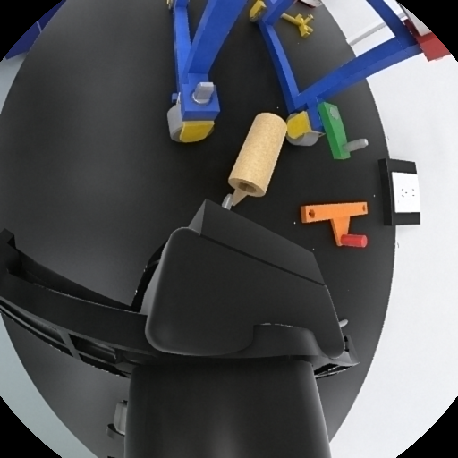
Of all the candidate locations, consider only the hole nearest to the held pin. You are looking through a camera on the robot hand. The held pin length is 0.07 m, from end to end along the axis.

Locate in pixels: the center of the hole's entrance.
[246, 187]
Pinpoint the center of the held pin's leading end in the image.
[230, 195]
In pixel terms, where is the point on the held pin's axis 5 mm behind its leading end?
[228, 201]
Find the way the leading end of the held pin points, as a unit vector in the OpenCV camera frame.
[0.35, -0.92, 0.19]
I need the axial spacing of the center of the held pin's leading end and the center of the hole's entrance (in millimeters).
9.0
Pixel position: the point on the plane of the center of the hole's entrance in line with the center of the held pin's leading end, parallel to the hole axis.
[235, 183]
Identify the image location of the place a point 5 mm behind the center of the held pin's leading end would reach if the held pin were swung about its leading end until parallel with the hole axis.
[228, 201]
